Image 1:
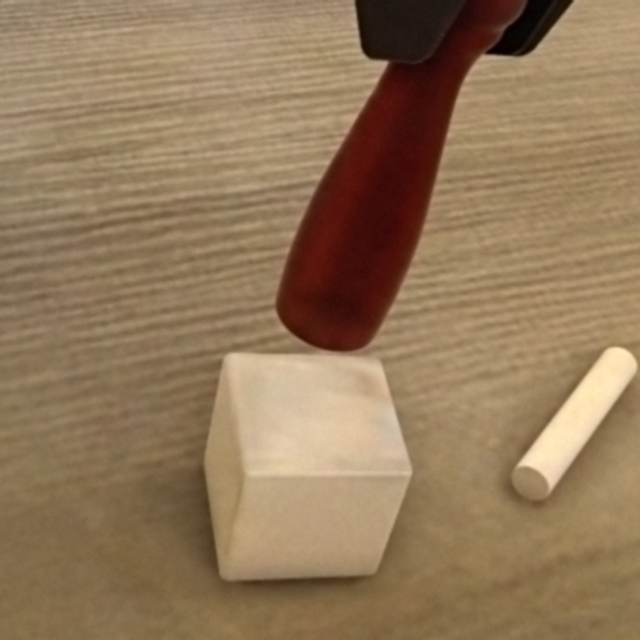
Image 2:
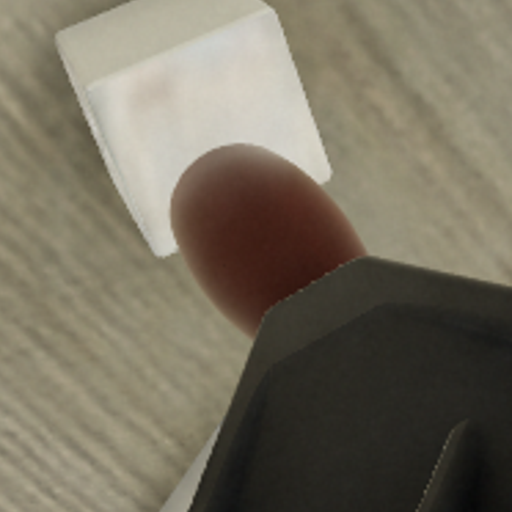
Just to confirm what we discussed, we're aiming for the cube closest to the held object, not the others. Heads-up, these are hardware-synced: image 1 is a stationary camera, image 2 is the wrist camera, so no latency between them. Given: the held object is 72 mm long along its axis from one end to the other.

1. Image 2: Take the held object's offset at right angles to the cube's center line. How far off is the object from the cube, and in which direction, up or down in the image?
2 mm down
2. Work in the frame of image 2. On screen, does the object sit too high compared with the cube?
No
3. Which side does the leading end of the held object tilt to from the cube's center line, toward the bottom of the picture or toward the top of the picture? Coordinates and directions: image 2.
down
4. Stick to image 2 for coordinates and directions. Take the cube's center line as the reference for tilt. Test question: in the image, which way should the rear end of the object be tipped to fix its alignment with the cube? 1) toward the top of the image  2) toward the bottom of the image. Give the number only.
2
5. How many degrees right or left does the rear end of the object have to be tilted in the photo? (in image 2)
3.4° right.
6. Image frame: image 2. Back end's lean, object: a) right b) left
b
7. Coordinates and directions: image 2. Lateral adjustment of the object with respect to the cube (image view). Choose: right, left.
Right
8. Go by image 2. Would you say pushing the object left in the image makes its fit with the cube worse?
Yes
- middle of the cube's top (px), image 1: (317, 408)
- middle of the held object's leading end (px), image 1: (325, 318)
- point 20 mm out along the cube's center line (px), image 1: (338, 323)
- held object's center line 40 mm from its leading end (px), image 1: (404, 116)
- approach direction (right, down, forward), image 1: [-0.23, 0.71, 0.67]
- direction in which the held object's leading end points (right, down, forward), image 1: [-0.34, 0.72, 0.61]
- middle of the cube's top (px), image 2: (216, 139)
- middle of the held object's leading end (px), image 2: (235, 206)
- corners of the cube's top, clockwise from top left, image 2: (85, 91), (277, 8), (337, 180), (158, 263)
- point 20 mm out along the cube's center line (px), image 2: (261, 194)
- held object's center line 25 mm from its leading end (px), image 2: (290, 275)
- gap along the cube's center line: 18 mm
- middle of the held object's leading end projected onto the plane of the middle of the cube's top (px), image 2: (197, 156)
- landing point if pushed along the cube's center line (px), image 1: (306, 394)
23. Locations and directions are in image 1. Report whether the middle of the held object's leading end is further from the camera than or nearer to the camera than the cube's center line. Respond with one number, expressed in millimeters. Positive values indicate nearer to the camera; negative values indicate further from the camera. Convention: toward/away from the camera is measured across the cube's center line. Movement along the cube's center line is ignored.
-3
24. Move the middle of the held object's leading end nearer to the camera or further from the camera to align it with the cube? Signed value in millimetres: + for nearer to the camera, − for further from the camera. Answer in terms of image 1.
3
